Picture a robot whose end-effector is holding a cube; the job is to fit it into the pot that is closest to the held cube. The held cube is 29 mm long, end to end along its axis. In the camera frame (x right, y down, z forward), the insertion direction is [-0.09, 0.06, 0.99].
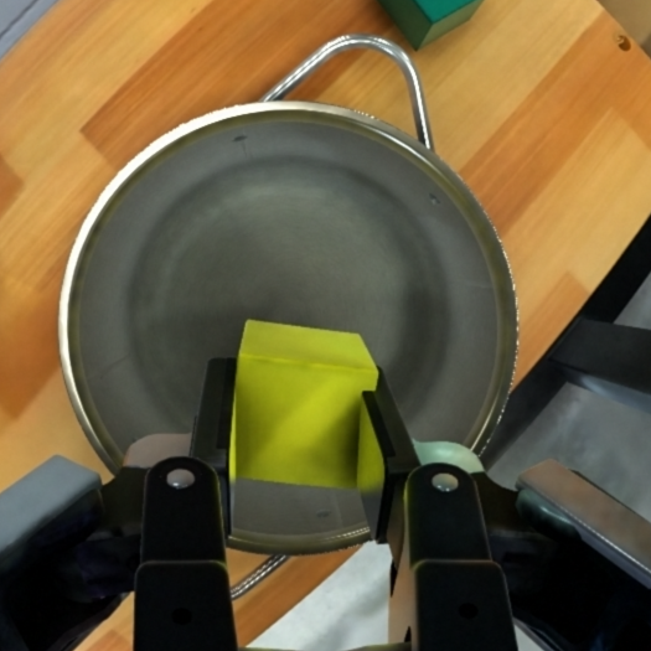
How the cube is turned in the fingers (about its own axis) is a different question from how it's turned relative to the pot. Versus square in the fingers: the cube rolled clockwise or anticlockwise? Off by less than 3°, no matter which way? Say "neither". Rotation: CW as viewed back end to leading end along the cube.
clockwise
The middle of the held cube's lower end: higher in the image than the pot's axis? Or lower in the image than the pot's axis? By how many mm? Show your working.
Leading end at (295, 379), pot at (287, 339)
Gap along the axis ≈ 5.4 mm
Pushed straight in, it lands at (295, 375)
Its miss has a component of 35.8 px toward the bottom of the picture
Scale that way ≈ 3.69 px/mm
Offset = 35.8 / 3.69 = 9.7 mm
Answer: lower, 9.7 mm
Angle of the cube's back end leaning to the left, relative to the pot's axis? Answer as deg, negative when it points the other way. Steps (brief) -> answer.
Leading end at (295, 379)
20 mm back along its center line: (298, 409)
If it were straight, that would be at (296, 397)
The difference has a component of 1.8 px to the right
At about 4.49 px/mm, that's 1.8 / 4.49 = 0.4 mm
Its back end leans asin(0.4 / 20) = 1° that way, so its leading end points to the left
Answer: -1
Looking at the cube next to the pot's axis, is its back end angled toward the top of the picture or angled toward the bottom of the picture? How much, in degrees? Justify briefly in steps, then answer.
Leading end at (295, 379)
20 mm back along its center line: (298, 409)
If it were straight, that would be at (296, 397)
The difference has a component of 12.2 px toward the bottom of the picture
At about 4.29 px/mm, that's 12.2 / 4.29 = 2.8 mm
Its back end leans asin(2.8 / 20) = 8° that way, so its leading end points toward the top of the picture
Answer: down, 8°
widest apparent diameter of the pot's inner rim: 446 px
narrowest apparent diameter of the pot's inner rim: 438 px
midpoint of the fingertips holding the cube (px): (293, 399)
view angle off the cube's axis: 20°
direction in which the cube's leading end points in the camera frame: [-0.11, -0.08, 0.99]
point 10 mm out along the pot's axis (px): (287, 345)
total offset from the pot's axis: 9.9 mm
